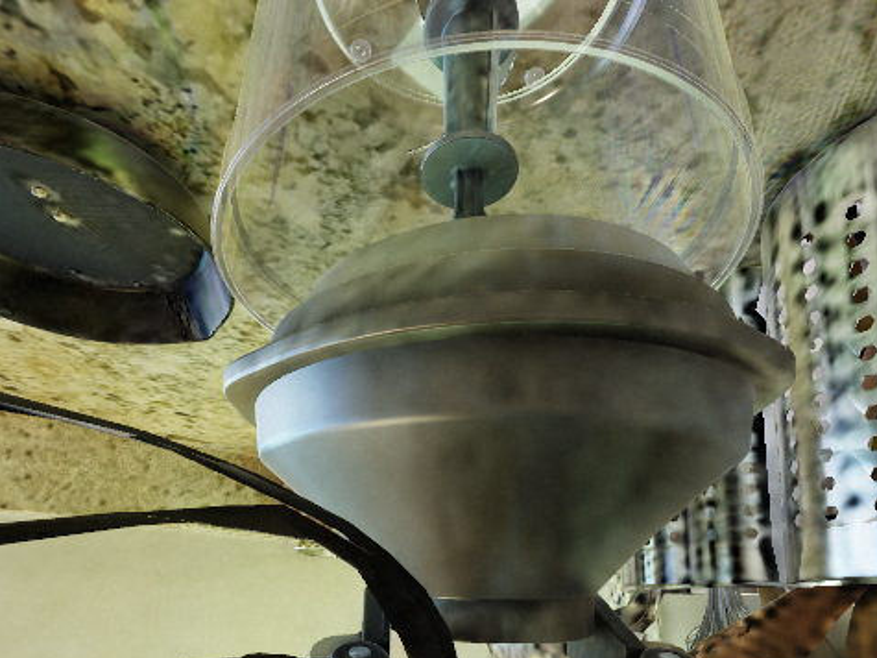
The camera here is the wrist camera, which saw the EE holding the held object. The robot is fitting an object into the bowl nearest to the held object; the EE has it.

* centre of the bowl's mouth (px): (472, 283)
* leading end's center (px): (491, 323)
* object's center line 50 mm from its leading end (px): (491, 500)
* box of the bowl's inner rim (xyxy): [224, 49, 745, 379]
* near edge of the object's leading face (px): (496, 210)
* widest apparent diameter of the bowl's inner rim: 525 px
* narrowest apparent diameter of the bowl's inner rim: 330 px
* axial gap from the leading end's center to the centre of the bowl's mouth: 0.89 cm
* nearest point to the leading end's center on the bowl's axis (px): (472, 314)
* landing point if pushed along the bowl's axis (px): (491, 294)

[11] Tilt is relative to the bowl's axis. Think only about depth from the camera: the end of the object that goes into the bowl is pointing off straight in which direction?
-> Toward the camera

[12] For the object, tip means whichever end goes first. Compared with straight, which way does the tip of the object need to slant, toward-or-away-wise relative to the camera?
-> Away from the camera

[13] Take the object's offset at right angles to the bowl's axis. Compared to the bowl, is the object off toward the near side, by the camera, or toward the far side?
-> Toward the far side, 5.9 mm.
